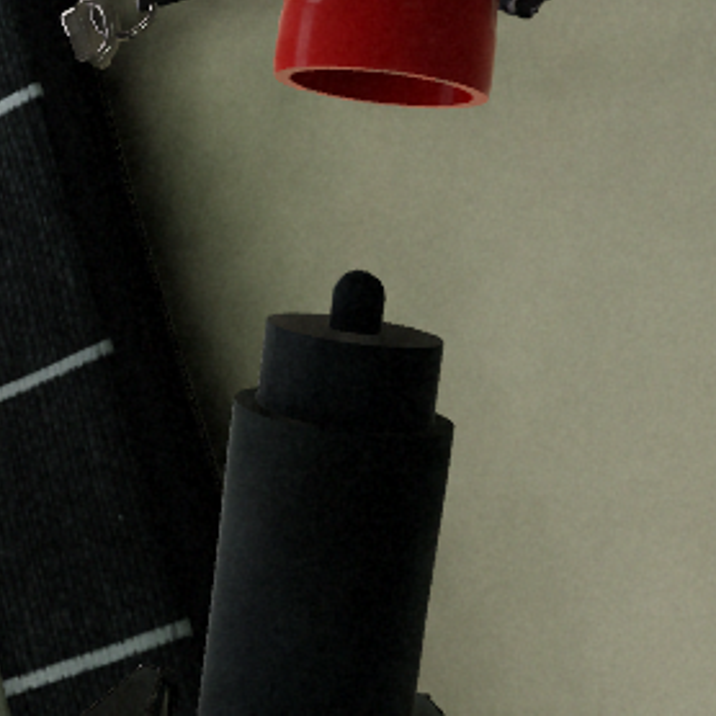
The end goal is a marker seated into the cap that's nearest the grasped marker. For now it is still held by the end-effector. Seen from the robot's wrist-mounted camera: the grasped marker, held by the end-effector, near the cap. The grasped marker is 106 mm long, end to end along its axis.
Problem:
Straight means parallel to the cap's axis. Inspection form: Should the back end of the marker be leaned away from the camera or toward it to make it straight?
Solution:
The back end should be leaned 10° toward the camera.
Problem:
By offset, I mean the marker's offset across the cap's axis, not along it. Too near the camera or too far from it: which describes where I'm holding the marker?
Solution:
Too near the camera.
